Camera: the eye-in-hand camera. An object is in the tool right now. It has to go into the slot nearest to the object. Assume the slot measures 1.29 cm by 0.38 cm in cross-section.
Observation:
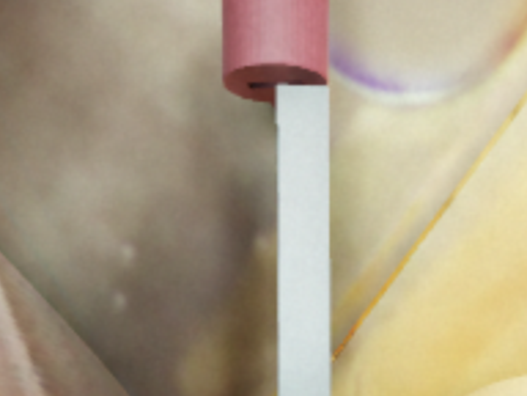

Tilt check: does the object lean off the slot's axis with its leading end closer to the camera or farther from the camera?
farther
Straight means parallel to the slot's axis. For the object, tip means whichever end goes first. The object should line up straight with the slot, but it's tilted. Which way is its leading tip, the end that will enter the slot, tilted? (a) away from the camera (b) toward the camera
a
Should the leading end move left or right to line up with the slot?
left
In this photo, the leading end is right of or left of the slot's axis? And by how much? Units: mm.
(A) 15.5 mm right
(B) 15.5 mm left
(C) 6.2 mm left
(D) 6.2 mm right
D
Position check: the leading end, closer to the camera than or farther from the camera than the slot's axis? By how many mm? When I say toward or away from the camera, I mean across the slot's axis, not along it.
closer, 5.0 mm
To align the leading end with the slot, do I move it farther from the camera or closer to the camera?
farther
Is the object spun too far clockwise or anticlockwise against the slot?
clockwise
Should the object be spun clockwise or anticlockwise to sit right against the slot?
anticlockwise
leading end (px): [302, 87]
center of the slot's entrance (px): [275, 84]
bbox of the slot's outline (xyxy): [246, 80, 304, 89]
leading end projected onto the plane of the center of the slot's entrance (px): [302, 76]
